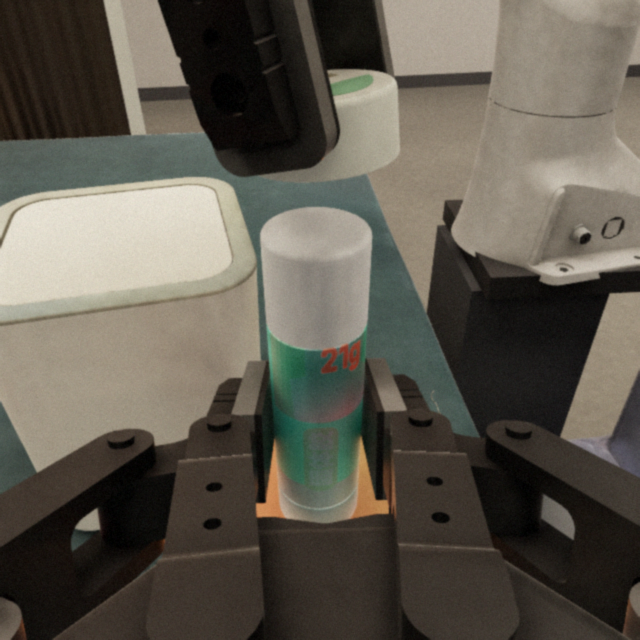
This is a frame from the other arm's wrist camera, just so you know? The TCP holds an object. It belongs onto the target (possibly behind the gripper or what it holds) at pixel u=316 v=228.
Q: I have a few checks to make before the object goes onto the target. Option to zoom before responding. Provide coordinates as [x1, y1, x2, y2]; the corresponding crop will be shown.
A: [200, 80, 460, 340]
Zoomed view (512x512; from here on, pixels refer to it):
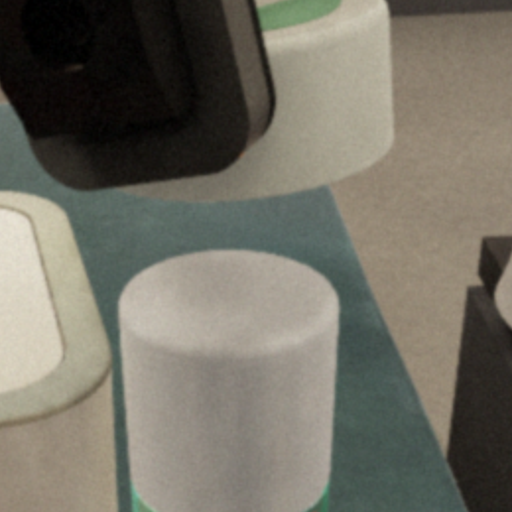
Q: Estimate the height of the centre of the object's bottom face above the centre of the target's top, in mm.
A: 14.9
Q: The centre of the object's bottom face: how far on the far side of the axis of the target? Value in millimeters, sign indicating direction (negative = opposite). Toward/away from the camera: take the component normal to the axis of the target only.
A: +4.0
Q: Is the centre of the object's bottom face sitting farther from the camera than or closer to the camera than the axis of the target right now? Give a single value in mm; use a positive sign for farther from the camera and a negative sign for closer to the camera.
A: +4.0
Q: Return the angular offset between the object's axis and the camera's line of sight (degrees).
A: 73
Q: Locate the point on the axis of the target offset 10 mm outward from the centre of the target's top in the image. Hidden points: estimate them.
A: [227, 207]
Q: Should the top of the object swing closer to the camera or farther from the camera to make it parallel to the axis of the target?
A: closer
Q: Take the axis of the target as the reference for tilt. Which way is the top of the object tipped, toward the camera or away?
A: away
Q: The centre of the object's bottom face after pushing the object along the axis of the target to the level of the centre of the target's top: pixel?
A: [242, 277]
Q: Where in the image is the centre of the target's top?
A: [228, 293]
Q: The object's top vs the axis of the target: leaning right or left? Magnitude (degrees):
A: 5 degrees left
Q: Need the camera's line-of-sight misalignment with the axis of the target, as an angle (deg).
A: 63
